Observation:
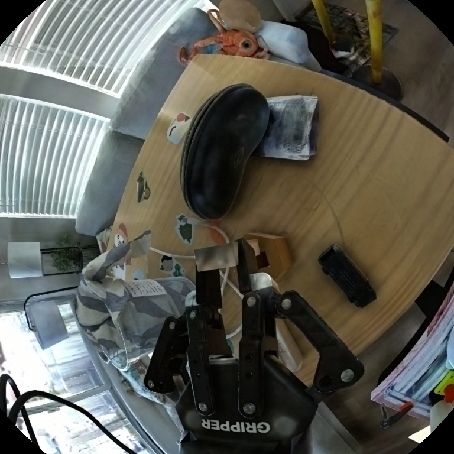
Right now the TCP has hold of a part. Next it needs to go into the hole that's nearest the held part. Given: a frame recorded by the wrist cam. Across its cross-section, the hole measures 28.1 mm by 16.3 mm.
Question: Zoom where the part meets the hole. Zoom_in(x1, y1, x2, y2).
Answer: zoom_in(130, 170, 290, 330)
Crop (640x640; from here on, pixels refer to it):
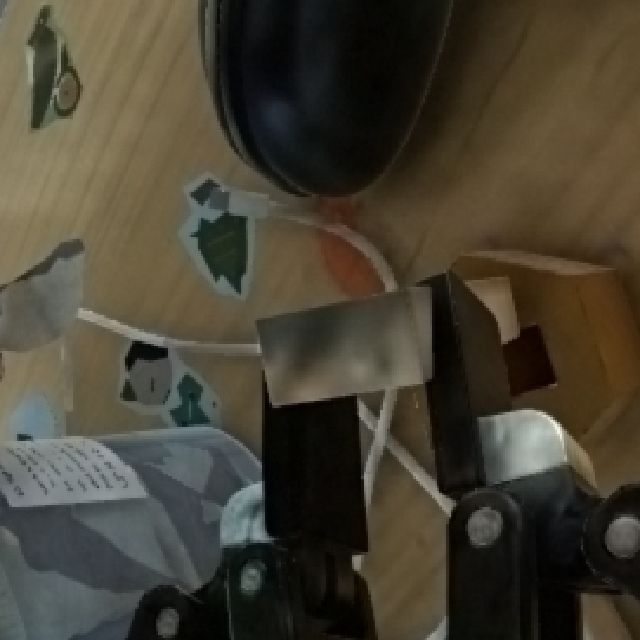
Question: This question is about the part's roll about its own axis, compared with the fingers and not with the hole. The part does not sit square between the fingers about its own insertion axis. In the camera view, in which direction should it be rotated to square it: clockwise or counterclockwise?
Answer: Counterclockwise
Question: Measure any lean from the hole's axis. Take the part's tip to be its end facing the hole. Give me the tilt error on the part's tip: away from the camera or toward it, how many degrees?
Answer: Away from the camera, 14°
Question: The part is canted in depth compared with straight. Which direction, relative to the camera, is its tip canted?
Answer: Away from the camera
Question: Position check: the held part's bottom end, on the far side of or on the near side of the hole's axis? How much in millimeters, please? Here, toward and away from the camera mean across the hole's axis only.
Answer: 2.4 mm to the far side
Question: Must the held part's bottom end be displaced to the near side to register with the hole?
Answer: yes
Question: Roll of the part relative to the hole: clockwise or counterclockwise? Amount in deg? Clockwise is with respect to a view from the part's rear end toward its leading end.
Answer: 8° clockwise
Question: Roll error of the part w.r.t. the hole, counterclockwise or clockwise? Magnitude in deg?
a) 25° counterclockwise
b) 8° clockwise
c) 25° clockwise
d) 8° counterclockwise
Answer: b
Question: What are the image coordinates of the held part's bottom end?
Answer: (462, 316)
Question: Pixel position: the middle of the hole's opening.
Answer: (498, 369)
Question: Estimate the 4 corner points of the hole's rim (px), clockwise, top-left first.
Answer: (441, 354), (537, 321), (558, 386), (461, 415)
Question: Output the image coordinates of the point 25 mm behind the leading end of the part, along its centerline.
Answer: (432, 324)
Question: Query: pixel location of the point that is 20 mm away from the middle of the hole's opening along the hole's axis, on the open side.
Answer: (458, 383)
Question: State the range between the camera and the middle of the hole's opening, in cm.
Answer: 19.8 cm
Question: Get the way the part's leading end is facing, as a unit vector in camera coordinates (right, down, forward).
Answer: [0.35, 0.04, 0.94]
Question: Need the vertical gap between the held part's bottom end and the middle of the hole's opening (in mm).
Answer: 6.5
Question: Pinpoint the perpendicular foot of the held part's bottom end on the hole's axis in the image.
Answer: (486, 373)
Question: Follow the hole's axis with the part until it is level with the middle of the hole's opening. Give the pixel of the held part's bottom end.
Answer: (475, 314)
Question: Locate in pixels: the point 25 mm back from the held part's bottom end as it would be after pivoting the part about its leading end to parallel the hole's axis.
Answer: (406, 326)
